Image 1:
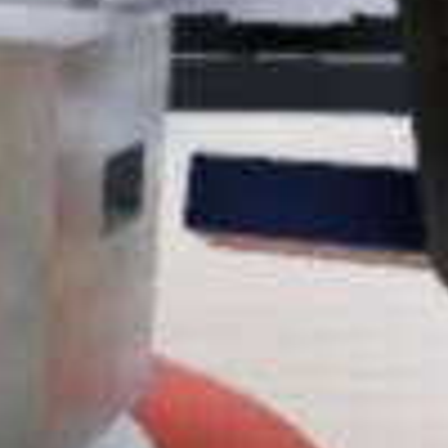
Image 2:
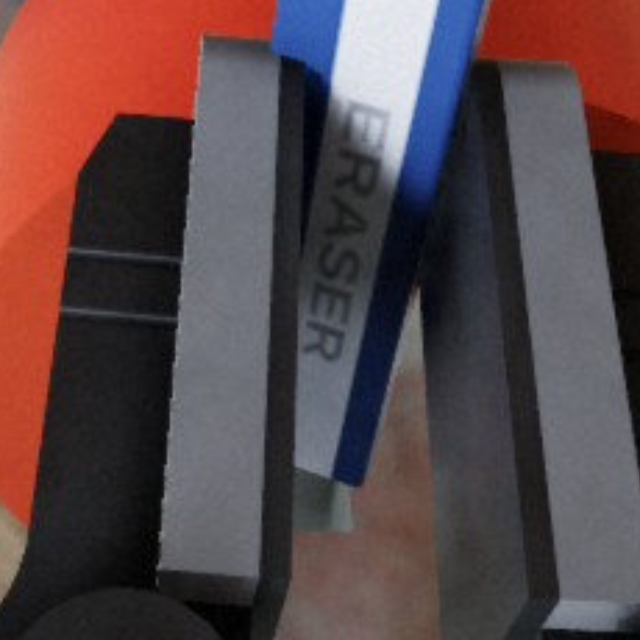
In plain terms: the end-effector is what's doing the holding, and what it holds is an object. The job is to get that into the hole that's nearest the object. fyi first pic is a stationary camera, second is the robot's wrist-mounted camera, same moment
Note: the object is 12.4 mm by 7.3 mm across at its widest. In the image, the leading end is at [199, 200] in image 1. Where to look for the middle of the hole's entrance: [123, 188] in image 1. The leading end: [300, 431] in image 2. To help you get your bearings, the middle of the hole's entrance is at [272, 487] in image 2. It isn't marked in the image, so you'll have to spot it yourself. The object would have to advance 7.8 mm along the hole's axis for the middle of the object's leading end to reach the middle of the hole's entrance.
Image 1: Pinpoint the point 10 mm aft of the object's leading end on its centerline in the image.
[311, 210]
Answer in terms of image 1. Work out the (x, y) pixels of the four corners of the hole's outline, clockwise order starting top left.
[104, 158], [145, 138], [141, 215], [100, 241]
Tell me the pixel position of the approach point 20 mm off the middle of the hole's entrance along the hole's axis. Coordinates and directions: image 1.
[339, 215]
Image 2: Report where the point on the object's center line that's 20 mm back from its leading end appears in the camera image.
[331, 273]
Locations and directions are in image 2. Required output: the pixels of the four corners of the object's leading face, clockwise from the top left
[244, 373], [384, 422], [360, 493], [215, 441]
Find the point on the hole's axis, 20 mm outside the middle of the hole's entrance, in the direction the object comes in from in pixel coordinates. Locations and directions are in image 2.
[300, 333]
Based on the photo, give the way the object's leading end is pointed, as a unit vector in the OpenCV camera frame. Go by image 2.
[-0.07, 0.75, 0.66]
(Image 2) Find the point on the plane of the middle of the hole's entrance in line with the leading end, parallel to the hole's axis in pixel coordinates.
[289, 488]
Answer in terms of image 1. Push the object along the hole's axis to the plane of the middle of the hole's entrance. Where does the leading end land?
[118, 190]
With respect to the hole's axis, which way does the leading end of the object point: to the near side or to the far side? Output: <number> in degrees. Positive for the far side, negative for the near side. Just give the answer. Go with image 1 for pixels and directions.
0
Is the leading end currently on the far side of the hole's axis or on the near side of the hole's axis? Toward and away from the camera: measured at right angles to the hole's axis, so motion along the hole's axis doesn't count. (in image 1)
near side
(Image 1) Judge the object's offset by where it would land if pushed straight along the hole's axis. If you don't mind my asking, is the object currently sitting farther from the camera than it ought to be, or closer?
closer
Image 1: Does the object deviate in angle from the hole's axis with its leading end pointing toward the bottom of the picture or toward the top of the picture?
down
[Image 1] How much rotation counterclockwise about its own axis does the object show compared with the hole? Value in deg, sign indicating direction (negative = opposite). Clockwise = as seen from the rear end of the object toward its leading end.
-21
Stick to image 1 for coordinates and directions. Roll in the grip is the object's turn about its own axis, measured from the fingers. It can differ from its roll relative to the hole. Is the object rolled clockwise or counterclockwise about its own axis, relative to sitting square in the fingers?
clockwise
